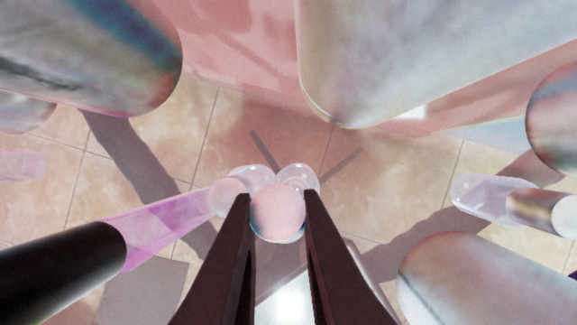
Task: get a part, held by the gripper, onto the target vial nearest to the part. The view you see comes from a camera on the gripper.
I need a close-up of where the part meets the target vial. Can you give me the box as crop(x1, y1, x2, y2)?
crop(230, 140, 370, 280)
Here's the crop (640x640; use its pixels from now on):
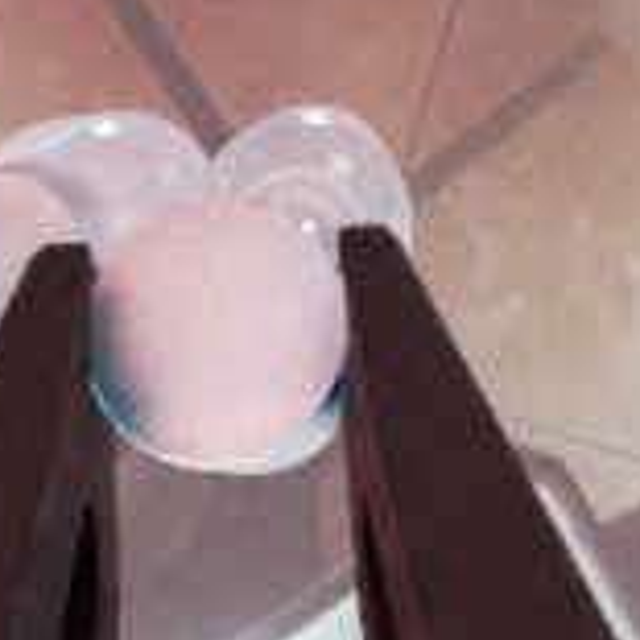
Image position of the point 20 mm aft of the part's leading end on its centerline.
x=217, y=329
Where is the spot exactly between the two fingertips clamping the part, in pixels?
x=219, y=284
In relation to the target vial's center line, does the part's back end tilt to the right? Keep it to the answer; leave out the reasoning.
no
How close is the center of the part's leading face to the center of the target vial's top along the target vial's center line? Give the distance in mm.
Unclear when looking along the axis: about 12 to 24 mm. A look from the side would help.
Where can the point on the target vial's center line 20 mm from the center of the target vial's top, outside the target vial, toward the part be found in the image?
x=285, y=290
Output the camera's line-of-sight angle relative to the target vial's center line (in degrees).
9.0°
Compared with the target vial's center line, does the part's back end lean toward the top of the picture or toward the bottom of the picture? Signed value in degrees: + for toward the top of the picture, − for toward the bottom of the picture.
19.8
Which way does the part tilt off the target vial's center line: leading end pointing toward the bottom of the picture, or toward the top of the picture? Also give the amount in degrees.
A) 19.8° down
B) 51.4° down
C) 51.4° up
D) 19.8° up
A
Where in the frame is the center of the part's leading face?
x=251, y=363
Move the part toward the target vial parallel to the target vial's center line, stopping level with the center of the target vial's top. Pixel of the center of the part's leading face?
x=265, y=318
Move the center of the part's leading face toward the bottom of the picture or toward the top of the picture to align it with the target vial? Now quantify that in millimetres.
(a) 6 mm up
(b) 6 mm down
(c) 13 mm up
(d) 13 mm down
a
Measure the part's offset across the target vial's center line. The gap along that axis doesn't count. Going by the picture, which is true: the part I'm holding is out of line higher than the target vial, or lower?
lower
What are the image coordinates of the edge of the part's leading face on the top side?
x=255, y=258
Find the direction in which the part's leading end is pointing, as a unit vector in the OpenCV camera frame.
[0.09, 0.31, 0.95]
